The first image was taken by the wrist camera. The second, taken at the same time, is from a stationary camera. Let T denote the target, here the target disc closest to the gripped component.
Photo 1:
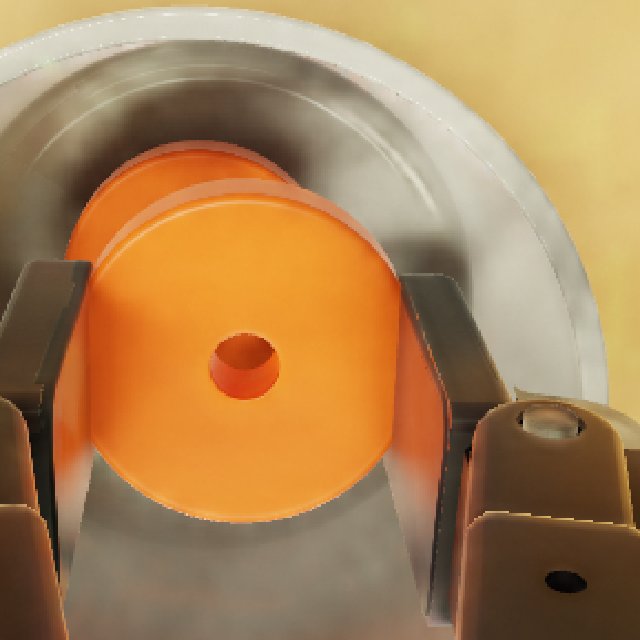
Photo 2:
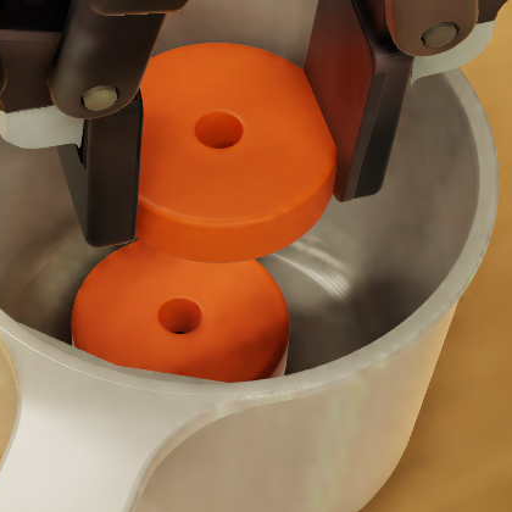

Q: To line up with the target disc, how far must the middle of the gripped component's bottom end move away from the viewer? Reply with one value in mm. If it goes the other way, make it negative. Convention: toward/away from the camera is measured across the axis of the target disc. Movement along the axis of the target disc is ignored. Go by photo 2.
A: -4.6
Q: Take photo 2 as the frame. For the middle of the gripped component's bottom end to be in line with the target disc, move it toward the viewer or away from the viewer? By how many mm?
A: Toward, 4.6 mm
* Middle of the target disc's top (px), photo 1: (199, 287)
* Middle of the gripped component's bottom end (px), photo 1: (244, 338)
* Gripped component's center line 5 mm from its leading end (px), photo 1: (244, 352)
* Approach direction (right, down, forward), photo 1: [-0.07, -0.31, 0.95]
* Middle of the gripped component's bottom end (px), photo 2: (216, 171)
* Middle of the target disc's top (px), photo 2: (180, 318)
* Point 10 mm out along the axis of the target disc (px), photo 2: (181, 282)
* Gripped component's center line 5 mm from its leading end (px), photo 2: (217, 150)
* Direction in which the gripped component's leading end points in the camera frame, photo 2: [0.01, 0.59, 0.81]
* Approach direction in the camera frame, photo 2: [0.02, 0.59, 0.81]
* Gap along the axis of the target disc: 33.0 mm
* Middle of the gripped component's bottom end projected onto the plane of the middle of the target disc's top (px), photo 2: (210, 297)
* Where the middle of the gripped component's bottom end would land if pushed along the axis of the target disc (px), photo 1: (245, 267)
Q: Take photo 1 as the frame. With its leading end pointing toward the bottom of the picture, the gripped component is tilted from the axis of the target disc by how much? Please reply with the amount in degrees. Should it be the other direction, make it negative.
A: -1
